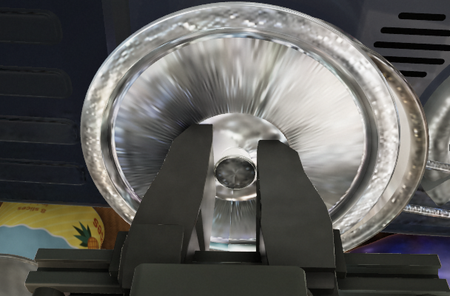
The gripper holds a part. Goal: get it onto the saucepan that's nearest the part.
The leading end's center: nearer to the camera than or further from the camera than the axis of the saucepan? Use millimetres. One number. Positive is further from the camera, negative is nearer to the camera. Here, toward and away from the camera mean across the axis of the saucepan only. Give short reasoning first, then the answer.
Leading end at (236, 153), saucepan at (274, 170)
Gap along the axis ≈ 0.9 mm
Pushed straight on, it lands at (236, 151)
Its miss has a component of 19.5 px nearer to the camera
Scale that way ≈ 2.39 px/mm
Offset = 19.5 / 2.39 = 8.2 mm
Answer: -8.2
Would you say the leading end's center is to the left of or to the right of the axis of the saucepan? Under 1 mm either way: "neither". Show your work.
Leading end at (236, 153), saucepan at (274, 170)
Gap along the axis ≈ 0.9 mm
Pushed straight on, it lands at (236, 151)
Its miss has a component of 37.7 px to the left
Scale that way ≈ 3.03 px/mm
Offset = 37.7 / 3.03 = 12.4 mm
Answer: left
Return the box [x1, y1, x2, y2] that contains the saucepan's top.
[129, 28, 430, 267]
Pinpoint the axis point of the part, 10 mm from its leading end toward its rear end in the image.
(235, 172)
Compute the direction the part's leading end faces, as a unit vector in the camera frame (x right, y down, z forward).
[0.07, -0.59, 0.80]
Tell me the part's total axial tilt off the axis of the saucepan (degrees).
1
